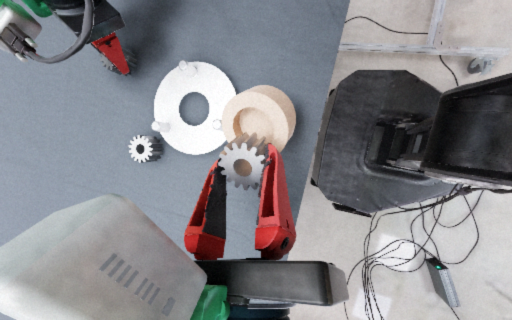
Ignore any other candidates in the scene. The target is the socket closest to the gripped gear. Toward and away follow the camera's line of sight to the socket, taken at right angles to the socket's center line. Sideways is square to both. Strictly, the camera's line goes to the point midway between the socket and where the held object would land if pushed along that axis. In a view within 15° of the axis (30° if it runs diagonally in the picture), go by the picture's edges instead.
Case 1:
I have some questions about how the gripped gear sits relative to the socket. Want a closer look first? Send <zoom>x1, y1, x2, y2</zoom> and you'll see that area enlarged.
<zoom>210, 70, 340, 200</zoom>
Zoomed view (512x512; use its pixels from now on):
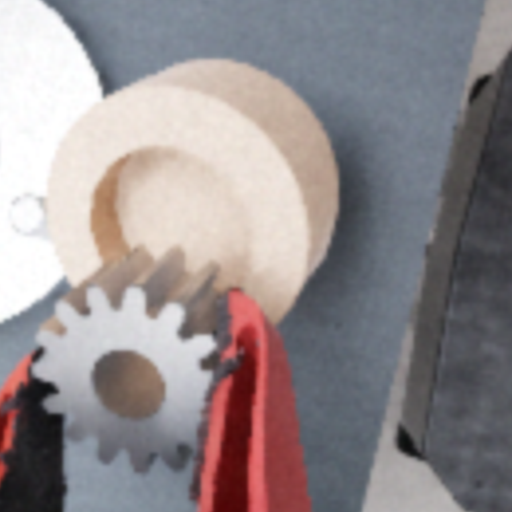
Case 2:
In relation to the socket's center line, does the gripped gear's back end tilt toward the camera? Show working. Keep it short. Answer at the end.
Leading end at (169, 333)
20 mm back along its center line: (138, 372)
If it were straight, that would be at (131, 379)
The difference has a component of 8.7 px toward the camera
At about 3.69 px/mm, that's 8.7 / 3.69 = 2.4 mm
Its back end leans asin(2.4 / 20) = 7° that way, so its leading end points away from the camera
Answer: Yes
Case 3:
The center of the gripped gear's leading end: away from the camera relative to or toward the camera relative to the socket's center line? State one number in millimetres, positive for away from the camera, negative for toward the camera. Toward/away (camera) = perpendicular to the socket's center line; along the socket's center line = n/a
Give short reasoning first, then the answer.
Leading end at (169, 333), socket at (168, 234)
Gap along the axis ≈ 24.5 mm
Pushed straight in, it lands at (206, 288)
Its miss has a component of 13.1 px away from the camera
Scale that way ≈ 3.39 px/mm
Offset = 13.1 / 3.39 = 3.9 mm
Answer: 3.9
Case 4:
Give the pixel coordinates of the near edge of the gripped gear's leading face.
(230, 271)
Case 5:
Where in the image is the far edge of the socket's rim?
(121, 288)
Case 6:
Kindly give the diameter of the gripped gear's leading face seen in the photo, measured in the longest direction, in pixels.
187 px
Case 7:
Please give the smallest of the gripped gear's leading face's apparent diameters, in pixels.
161 px
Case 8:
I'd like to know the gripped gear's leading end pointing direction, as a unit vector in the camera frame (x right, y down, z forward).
[0.30, -0.42, 0.86]
